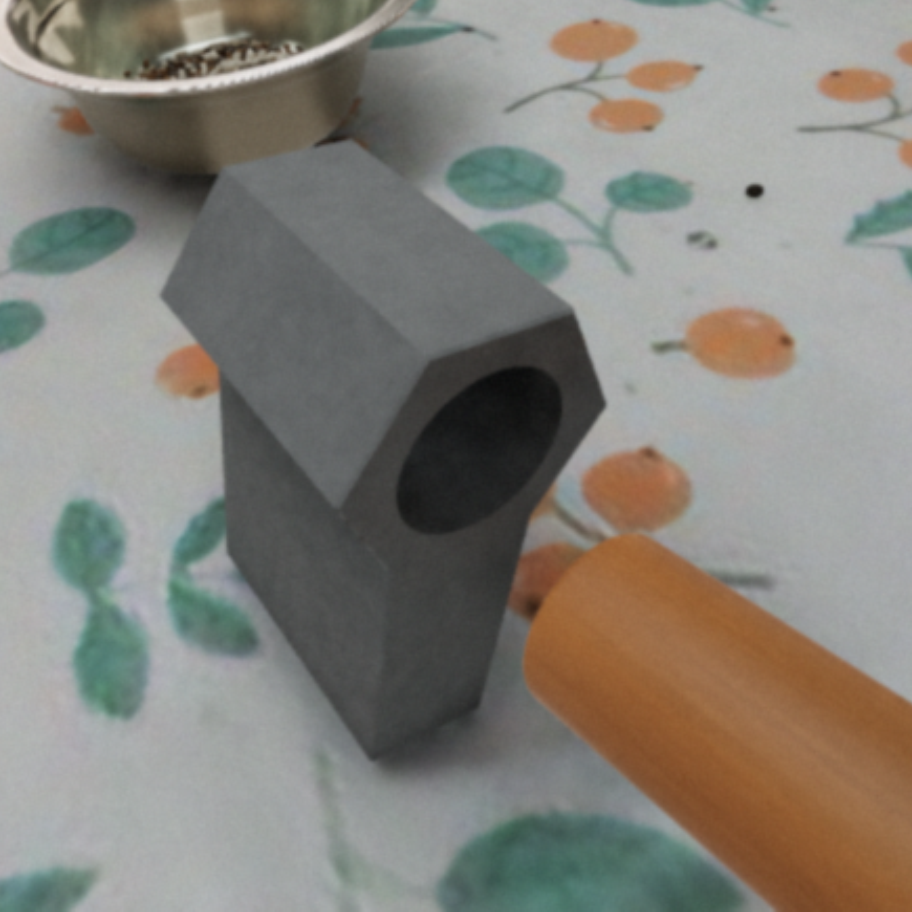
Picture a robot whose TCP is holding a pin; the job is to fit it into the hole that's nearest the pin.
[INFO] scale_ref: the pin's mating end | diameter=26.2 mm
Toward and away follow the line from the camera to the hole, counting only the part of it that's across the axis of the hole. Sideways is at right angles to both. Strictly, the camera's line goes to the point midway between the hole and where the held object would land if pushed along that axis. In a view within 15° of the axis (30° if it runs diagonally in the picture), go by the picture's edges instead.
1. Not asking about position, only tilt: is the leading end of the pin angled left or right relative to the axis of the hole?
Left

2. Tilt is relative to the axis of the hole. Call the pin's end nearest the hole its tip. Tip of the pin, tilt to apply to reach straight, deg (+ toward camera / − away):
5°

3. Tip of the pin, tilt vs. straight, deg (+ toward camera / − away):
-5°

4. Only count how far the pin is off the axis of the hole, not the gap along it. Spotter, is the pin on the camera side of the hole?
No

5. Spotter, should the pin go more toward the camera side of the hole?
Yes

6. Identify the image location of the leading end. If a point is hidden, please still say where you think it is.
(590, 615)

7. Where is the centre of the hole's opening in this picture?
(481, 454)

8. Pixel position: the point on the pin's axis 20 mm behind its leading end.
(718, 713)

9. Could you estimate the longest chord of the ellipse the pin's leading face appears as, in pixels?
197

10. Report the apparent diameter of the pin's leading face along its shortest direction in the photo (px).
97

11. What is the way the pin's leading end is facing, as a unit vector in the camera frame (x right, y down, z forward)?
[-0.55, -0.42, 0.72]

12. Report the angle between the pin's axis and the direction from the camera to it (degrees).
62

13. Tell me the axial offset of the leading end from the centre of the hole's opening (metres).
0.022

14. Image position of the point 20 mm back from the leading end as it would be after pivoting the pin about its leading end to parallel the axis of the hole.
(706, 734)

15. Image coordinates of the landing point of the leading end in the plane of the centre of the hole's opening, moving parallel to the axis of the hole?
(485, 507)
